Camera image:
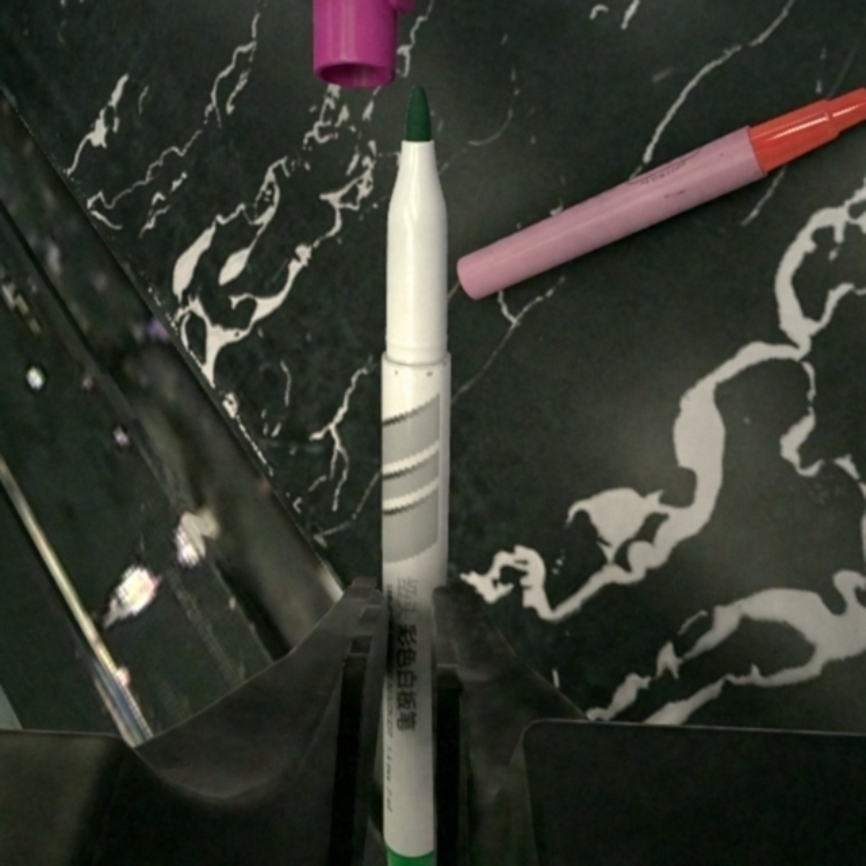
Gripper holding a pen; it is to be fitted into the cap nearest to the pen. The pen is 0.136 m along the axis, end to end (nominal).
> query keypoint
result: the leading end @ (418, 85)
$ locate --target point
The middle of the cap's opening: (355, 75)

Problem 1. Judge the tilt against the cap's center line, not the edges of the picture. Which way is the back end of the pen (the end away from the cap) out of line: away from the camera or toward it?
Away from the camera
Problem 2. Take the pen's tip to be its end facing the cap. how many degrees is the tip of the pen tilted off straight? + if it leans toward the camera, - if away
+18.9°
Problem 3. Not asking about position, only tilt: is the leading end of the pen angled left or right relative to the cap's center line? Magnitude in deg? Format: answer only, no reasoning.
1.3 deg left
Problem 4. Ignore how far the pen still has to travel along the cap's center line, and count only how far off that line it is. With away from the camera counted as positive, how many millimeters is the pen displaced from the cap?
-4.1 mm
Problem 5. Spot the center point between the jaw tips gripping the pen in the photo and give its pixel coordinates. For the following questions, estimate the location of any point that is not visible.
(416, 567)
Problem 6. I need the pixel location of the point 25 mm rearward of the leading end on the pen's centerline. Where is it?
(417, 278)
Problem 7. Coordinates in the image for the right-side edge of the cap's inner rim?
(390, 77)
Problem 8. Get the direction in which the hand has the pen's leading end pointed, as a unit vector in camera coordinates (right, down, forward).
[0.01, -0.92, -0.39]
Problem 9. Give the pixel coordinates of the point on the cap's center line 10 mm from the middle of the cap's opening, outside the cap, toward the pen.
(354, 153)
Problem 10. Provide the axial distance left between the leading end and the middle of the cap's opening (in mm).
2.1
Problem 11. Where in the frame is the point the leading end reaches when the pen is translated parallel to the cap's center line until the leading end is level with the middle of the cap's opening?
(418, 67)
